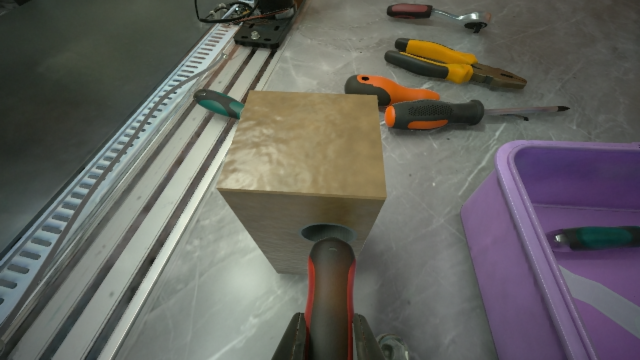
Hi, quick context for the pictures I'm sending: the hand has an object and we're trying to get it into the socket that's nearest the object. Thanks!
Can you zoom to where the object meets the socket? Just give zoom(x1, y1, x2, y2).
zoom(210, 140, 430, 360)
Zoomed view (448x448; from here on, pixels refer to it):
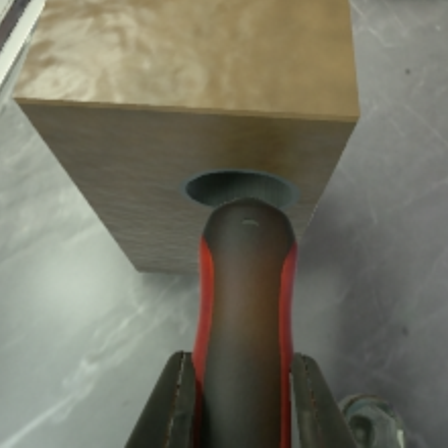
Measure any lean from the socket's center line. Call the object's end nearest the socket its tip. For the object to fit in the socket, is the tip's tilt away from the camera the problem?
No
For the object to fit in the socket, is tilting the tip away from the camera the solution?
Yes
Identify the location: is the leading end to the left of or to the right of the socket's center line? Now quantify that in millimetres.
2.3 mm right
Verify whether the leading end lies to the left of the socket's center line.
No
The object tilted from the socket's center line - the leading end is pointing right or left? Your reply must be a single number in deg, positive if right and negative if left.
0.4
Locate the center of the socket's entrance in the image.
[239, 193]
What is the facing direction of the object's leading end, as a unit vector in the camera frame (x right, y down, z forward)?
[0.07, -0.89, 0.44]
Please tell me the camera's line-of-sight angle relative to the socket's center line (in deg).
70.1
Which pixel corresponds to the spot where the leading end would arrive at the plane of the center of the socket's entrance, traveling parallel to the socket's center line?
[250, 197]
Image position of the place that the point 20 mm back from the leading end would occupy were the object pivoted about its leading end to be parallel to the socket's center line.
[246, 303]
